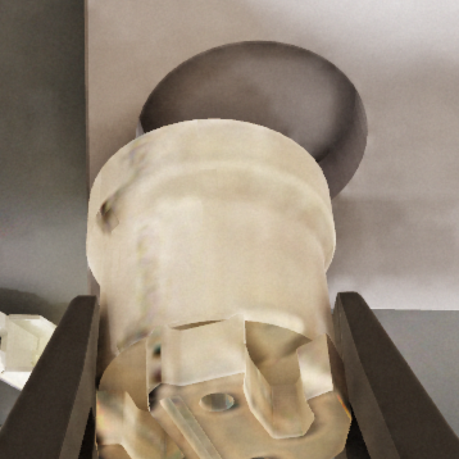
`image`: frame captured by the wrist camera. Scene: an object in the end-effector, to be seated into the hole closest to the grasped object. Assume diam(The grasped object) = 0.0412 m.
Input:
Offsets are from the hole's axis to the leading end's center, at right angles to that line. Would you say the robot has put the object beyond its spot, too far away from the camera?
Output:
Yes
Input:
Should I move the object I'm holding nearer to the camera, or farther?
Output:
I should move it nearer.
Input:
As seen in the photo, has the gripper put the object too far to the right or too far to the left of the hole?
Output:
It has put it too far to the left.
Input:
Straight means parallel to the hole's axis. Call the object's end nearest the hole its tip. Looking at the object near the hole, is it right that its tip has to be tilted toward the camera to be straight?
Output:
No
